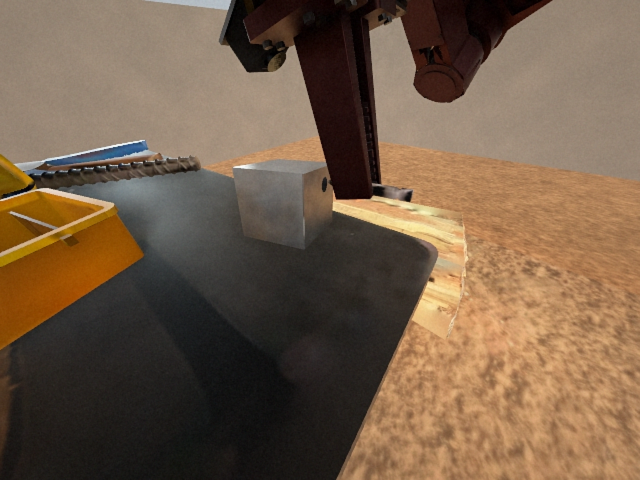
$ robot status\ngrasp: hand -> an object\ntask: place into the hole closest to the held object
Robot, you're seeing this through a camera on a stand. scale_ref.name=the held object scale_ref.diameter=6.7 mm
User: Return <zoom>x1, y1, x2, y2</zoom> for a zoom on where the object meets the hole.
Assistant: <zoom>280, 130, 380, 230</zoom>
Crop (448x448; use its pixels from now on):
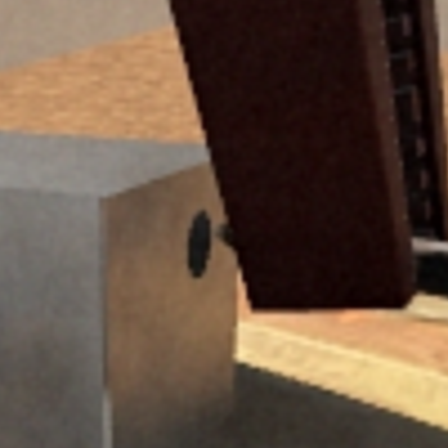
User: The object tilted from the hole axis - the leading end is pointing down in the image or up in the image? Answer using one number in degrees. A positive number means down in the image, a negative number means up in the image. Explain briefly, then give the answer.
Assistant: Leading end at [217, 231]
30 mm back along its center line: [419, 266]
If it were straight, that would be at [428, 252]
The difference has a component of 14.6 px down in the image
At about 7.9 px/mm, that's 14.6 / 7.9 = 1.8 mm
Its tail end leans asin(1.8 / 30) = 3° that way, so its leading end points up in the image
Answer: -3
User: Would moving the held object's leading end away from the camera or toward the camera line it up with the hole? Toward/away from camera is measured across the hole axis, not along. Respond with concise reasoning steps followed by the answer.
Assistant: Leading end at [217, 231], hole at [199, 245]
Gap along the axis ≈ 4.9 mm
Pushed straight in, it lands at [186, 228]
Its miss has a component of 15.2 px toward the camera
Scale that way ≈ 2.42 px/mm
Offset = 15.2 / 2.42 = 6.3 mm
Answer: away
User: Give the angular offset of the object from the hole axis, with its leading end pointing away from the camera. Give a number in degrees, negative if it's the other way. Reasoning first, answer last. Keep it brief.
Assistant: If it were straight, the object would be seen about 70° from end-on
It's seen about 63° from end-on
Its tail end leans 70 - 63 = 7° toward the camera, so its leading end points away from the camera
Answer: 7
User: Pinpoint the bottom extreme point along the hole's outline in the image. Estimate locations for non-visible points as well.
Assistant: [196, 279]
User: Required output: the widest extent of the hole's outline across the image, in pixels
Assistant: 69
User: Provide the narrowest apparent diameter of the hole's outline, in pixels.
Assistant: 24
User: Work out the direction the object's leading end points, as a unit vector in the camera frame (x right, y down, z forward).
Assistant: [-0.86, -0.27, 0.43]
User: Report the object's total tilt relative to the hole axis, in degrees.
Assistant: 8
